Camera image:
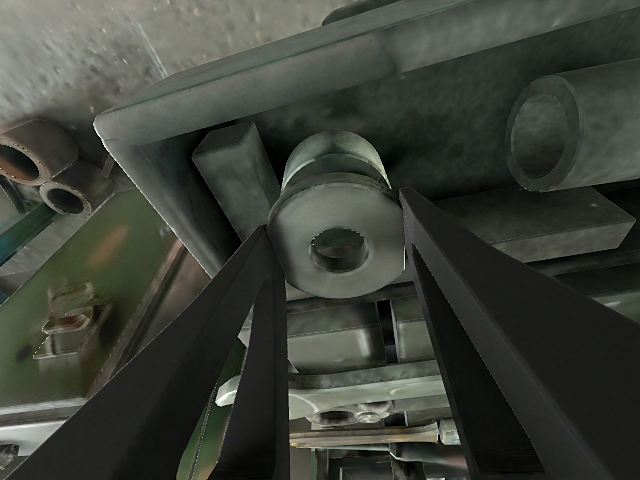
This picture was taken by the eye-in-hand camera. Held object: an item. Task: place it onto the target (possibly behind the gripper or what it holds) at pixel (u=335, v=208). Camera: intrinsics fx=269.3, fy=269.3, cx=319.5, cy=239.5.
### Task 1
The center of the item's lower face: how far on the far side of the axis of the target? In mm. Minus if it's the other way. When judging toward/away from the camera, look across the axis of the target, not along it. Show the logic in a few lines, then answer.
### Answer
Leading end at [337, 237], target at [335, 208]
Gap along the axis ≈ 13.5 mm
Pushed straight on, it lands at [335, 212]
Its miss has a component of 4.4 px away from the camera
Scale that way ≈ 2.26 px/mm
Offset = 4.4 / 2.26 = 1.9 mm
=> 1.9

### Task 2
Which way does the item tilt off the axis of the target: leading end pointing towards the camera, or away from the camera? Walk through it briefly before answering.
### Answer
Leading end at [337, 237]
10 mm back along its center line: [338, 258]
If it were straight, that would be at [339, 259]
The difference has a component of 1.0 px towards the camera
At about 2.32 px/mm, that's 1.0 / 2.32 = 0.4 mm
Its tail end leans asin(0.4 / 10) = 2° that way, so its leading end points away from the camera
=> Away

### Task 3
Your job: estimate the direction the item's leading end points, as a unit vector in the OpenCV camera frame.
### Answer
[0.02, -0.64, 0.77]

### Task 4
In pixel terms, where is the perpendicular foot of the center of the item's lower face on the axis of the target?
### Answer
[338, 232]
